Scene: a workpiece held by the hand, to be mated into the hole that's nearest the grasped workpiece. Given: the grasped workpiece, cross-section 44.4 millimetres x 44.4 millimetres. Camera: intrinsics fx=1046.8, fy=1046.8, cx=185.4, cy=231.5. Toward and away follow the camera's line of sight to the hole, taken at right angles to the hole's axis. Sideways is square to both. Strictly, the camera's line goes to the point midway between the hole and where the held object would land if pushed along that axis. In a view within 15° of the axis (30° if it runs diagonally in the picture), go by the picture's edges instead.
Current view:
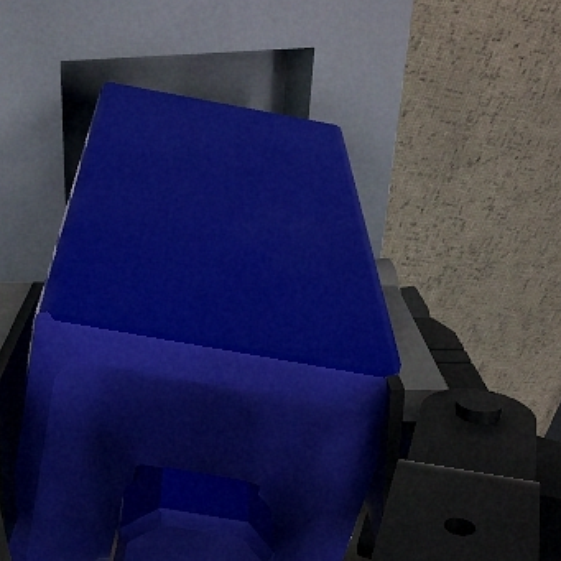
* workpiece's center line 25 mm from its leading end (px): (197, 275)
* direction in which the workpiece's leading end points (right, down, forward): [0.03, -0.47, 0.88]
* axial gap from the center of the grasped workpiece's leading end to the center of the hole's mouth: 11.2 mm

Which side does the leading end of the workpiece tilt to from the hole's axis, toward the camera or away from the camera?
away

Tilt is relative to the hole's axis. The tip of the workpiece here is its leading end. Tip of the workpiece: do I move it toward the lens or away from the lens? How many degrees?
Toward the lens, 7.0°

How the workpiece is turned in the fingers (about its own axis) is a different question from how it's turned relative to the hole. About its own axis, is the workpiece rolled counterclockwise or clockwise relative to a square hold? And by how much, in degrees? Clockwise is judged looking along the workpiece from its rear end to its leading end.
clockwise, 10.6 degrees
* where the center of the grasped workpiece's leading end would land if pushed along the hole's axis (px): (186, 183)
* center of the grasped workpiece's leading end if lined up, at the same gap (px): (201, 196)
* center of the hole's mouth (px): (187, 172)

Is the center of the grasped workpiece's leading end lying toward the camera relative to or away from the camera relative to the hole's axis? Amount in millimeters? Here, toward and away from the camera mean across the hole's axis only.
away, 2.1 mm

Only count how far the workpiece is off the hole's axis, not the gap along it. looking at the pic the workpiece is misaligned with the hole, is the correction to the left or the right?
to the right

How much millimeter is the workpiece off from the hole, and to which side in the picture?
1.3 mm to the left
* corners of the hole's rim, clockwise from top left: (58, 59), (315, 45), (296, 268), (67, 291)
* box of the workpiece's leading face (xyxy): [69, 78, 343, 324]

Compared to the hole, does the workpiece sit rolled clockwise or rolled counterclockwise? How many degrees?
clockwise, 9.4 degrees

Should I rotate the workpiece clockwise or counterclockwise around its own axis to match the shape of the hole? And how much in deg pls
counterclockwise, 9.4 degrees

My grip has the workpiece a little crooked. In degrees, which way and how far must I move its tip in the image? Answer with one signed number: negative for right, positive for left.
13.7°

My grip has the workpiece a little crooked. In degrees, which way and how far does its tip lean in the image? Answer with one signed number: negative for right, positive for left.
-13.7°
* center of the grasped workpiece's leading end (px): (200, 208)
